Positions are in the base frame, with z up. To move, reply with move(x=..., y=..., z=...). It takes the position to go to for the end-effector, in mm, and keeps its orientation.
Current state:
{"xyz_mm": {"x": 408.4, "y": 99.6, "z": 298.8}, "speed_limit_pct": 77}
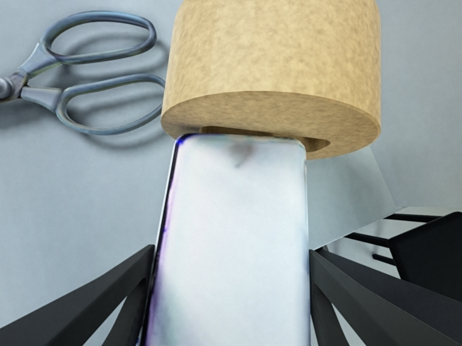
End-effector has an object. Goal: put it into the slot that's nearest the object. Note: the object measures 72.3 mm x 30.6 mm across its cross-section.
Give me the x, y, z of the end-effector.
{"x": 408.4, "y": 99.6, "z": 298.8}

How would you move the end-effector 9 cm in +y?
move(x=408.4, y=189.6, z=298.8)
